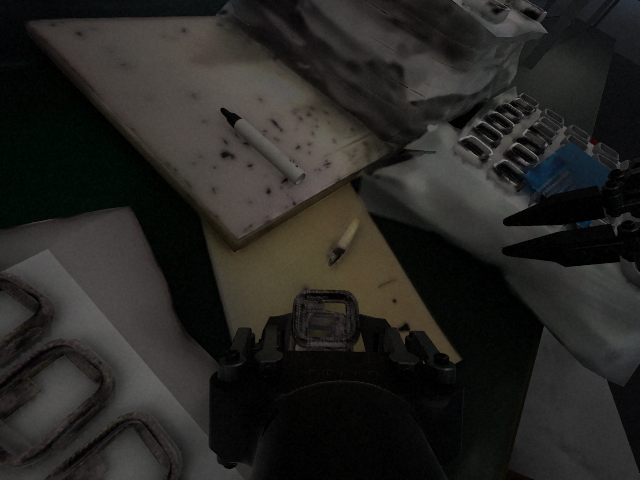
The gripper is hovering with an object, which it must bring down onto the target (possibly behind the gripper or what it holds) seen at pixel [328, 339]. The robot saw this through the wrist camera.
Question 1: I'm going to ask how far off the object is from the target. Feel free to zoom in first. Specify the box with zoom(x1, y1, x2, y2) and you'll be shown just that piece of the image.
zoom(250, 240, 420, 410)
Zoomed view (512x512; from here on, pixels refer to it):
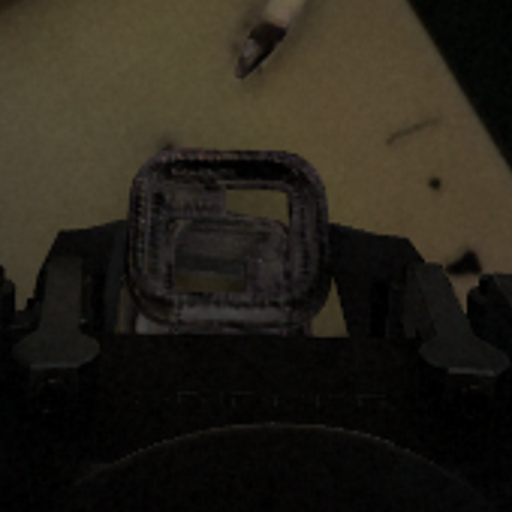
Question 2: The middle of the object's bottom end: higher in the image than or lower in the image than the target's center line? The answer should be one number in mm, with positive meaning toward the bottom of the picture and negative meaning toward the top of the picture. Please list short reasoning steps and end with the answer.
Leading end at (227, 244), target at (237, 299)
Gap along the axis ≈ 10.8 mm
Pushed straight on, it lands at (213, 259)
Its miss has a component of 37.4 px toward the top of the picture
Scale that way ≈ 3.84 px/mm
Offset = 37.4 / 3.84 = 9.7 mm
Answer: -9.7
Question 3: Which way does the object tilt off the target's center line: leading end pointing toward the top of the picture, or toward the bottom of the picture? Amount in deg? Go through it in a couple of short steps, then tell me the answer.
Leading end at (227, 244)
10 mm back along its center line: (229, 226)
If it were straight, that would be at (240, 228)
The difference has a component of 1.6 px toward the top of the picture
At about 3.93 px/mm, that's 1.6 / 3.93 = 0.4 mm
Its back end leans asin(0.4 / 10) = 2° that way, so its leading end points toward the bottom of the picture
Answer: 2 degrees down
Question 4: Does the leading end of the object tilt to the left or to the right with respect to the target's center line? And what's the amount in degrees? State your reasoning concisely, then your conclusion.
Leading end at (227, 244)
10 mm back along its center line: (229, 226)
If it were straight, that would be at (240, 228)
The difference has a component of 11.0 px to the left
At about 3.95 px/mm, that's 11.0 / 3.95 = 2.8 mm
Its back end leans asin(2.8 / 10) = 16° that way, so its leading end points to the right
Answer: 16 degrees right
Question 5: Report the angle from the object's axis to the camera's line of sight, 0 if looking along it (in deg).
25
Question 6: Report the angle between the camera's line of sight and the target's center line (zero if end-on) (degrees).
27
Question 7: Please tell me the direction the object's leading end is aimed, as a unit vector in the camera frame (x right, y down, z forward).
[-0.03, 0.64, 0.77]
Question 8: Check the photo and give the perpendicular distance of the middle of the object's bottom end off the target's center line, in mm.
11.6
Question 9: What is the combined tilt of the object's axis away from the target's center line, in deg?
16
